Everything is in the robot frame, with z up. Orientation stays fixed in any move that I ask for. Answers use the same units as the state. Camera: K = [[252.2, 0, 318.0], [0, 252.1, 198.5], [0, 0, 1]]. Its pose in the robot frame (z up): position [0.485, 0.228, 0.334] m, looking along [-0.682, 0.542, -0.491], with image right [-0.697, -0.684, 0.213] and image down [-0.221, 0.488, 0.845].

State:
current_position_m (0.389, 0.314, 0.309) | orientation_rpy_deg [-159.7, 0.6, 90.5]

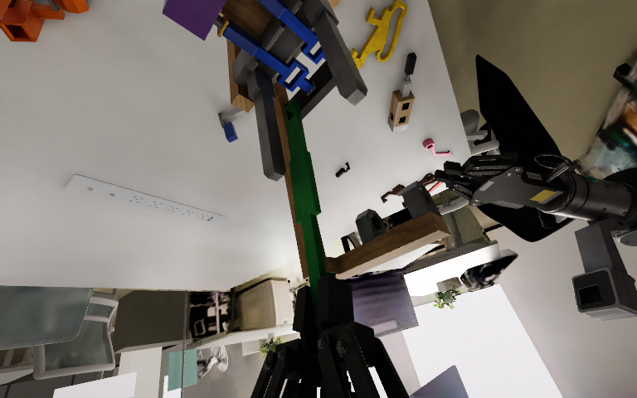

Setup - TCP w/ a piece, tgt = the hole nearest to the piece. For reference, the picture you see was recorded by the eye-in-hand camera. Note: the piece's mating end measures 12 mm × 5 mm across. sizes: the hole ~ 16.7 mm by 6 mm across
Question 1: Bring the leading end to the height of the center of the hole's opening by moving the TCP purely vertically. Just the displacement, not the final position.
(0.000, 0.000, -0.022)
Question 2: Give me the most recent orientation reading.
[-159.7, 0.6, 90.5]
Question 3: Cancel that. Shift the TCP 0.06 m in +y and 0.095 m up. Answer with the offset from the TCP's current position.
(0.000, 0.060, 0.095)
